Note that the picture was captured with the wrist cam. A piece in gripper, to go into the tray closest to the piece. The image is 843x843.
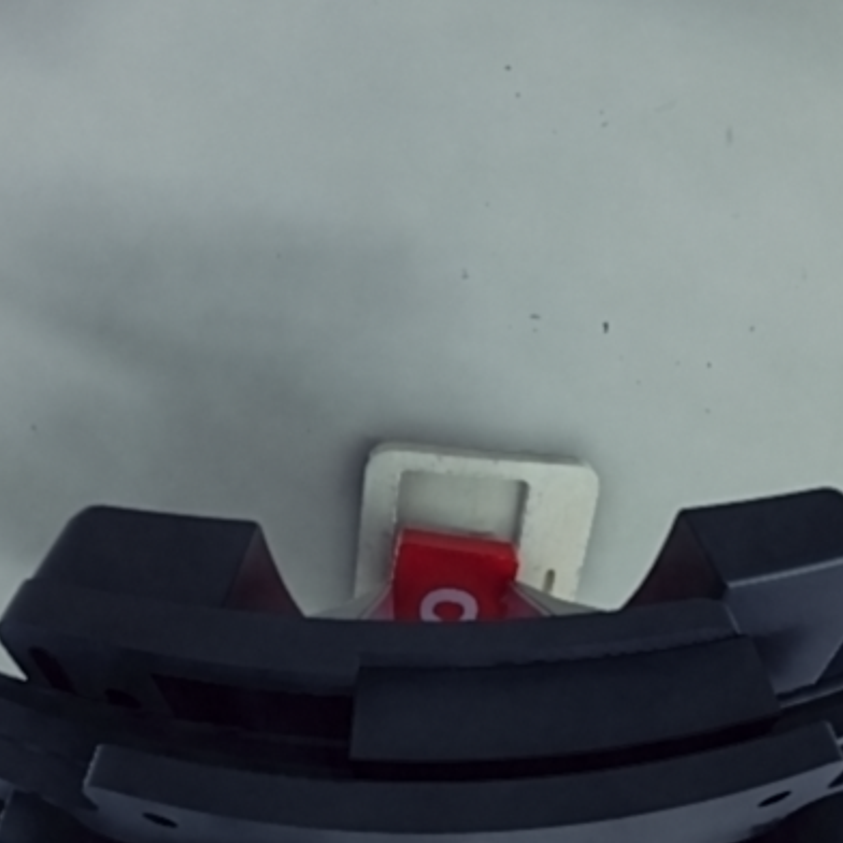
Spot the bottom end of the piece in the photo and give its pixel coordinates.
[449, 583]
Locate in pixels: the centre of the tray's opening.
[449, 587]
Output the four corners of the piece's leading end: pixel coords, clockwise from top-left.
[400, 525], [517, 542], [493, 634], [383, 620]
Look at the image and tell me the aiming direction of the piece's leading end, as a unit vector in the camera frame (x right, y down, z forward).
[0.01, -0.05, 1.00]
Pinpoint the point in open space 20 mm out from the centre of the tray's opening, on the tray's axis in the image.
[451, 628]
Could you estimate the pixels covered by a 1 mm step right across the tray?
3.6
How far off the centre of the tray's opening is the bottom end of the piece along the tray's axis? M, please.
0.0006 m
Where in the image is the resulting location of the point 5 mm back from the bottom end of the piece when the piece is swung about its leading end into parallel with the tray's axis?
[449, 593]
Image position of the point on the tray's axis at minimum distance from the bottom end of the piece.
[449, 588]
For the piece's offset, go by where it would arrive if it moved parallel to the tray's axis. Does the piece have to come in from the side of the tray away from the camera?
No
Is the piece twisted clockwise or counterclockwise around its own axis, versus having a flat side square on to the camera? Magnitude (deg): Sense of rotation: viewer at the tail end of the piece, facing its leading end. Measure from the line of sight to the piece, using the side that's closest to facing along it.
12° clockwise
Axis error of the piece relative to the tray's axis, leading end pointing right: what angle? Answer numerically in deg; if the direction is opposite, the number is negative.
0
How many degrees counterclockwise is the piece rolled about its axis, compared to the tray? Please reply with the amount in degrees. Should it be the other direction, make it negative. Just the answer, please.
-3
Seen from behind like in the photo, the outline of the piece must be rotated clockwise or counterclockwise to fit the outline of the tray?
counterclockwise
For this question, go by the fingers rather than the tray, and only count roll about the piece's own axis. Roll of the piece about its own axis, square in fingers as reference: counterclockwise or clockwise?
Clockwise
